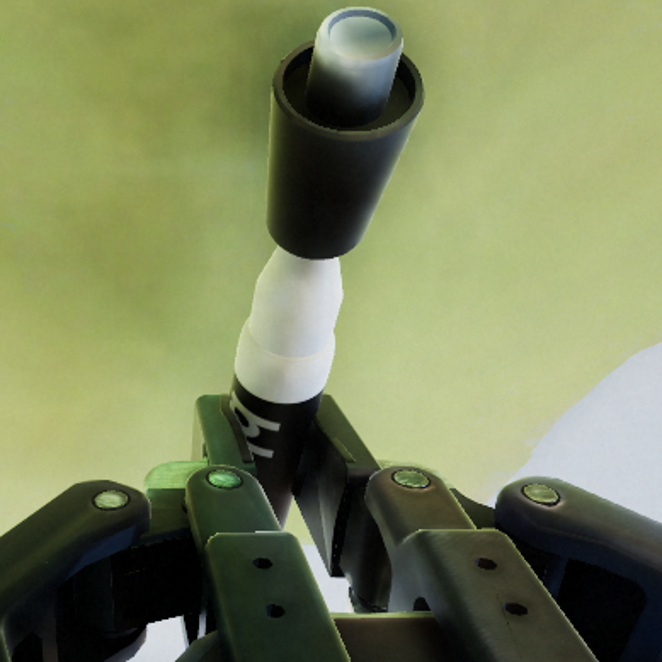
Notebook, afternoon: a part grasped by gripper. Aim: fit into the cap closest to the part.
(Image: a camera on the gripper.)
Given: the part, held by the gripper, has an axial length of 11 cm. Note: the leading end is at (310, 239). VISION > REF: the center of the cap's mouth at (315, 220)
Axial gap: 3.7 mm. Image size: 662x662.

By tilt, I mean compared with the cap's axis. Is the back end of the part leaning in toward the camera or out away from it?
toward
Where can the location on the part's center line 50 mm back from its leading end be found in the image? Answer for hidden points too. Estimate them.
(263, 442)
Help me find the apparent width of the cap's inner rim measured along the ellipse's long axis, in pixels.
98 px
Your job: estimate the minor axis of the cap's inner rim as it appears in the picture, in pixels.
73 px
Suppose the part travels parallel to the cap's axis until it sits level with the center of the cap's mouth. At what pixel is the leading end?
(315, 221)
